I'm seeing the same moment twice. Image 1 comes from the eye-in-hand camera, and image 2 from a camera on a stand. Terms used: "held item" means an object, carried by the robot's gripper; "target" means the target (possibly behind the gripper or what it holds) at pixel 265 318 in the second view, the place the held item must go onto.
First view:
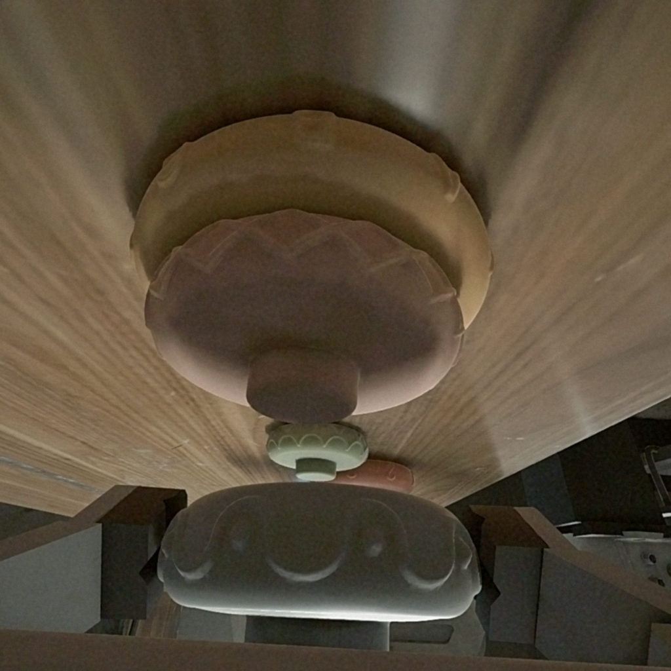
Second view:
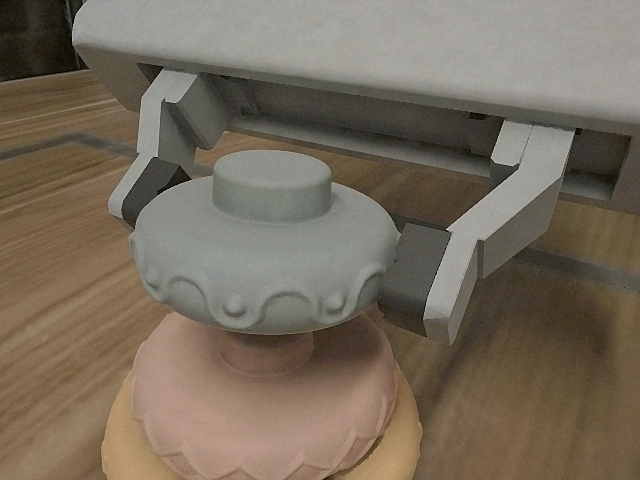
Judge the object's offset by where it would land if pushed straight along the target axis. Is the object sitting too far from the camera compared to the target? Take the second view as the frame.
No

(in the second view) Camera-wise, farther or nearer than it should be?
Nearer

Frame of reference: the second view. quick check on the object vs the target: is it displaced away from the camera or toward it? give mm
toward the camera, 9.5 mm

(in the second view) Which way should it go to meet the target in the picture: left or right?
Left

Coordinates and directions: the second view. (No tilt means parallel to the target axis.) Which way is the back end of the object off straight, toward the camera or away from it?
Away from the camera, by 4°.

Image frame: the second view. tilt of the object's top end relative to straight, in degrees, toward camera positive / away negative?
-4°

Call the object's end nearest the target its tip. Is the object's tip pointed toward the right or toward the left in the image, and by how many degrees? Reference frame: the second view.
Toward the left, 3°

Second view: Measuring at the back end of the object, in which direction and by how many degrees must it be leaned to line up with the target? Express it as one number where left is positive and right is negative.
+3°

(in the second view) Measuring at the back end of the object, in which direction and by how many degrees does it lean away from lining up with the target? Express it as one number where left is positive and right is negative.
-3°
